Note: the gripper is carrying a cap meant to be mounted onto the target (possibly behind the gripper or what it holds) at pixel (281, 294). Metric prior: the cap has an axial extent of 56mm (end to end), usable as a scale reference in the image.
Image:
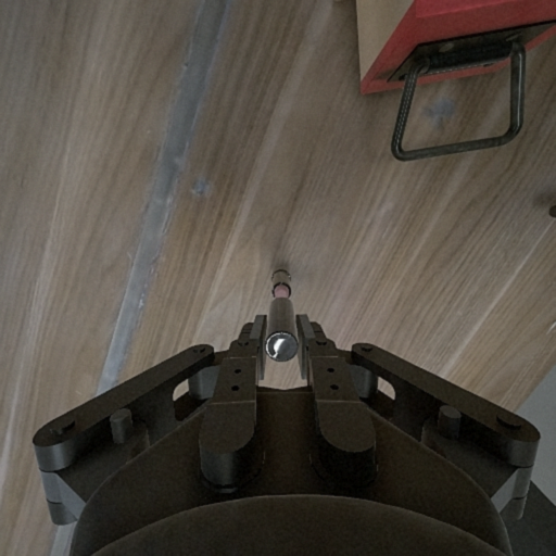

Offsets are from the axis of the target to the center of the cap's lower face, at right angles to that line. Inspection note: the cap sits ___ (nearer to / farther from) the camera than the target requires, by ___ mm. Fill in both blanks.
Farther from, 7 mm
